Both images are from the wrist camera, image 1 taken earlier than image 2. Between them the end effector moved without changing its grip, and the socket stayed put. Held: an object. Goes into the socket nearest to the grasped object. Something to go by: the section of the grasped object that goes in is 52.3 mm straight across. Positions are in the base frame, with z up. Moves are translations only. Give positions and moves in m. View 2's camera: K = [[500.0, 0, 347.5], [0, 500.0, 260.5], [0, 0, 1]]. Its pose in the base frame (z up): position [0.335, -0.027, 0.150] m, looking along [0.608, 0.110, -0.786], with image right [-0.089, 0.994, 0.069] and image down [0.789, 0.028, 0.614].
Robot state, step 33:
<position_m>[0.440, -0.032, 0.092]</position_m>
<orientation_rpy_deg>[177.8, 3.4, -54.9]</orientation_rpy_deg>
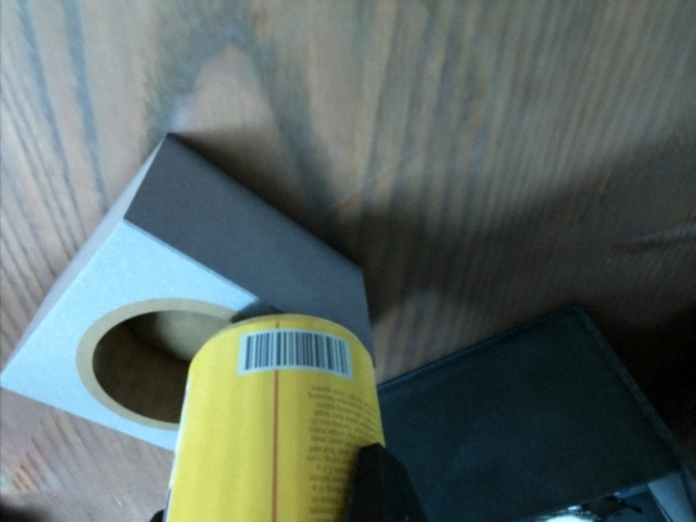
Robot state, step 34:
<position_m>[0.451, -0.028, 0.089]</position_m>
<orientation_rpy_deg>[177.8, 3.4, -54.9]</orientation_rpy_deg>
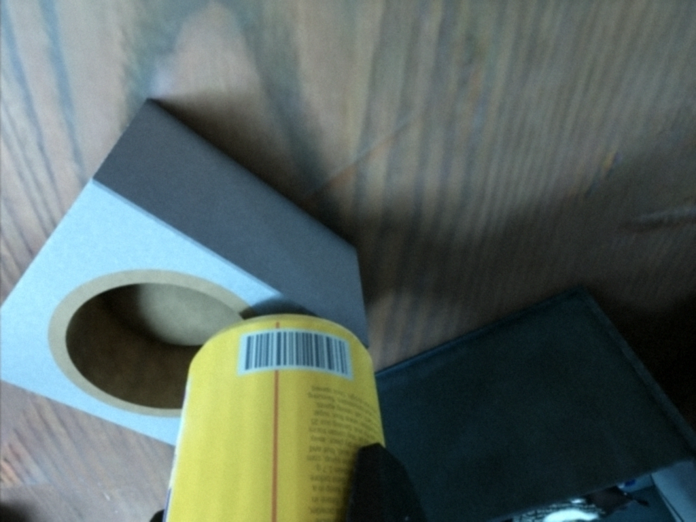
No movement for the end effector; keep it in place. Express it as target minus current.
[0.000, 0.000, 0.000]
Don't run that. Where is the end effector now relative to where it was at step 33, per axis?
[0.011, 0.004, -0.003]
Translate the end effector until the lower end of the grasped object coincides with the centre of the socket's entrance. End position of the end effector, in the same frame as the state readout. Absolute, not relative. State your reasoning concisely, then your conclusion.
Now at [0.451, -0.028, 0.089]
Move by [0.001, -0.034, -0.003]
x: 0.451 + 0.001 = 0.452
y: -0.028 - 0.034 = -0.062
z: 0.089 - 0.003 = 0.086
Answer: [0.452, -0.062, 0.086]
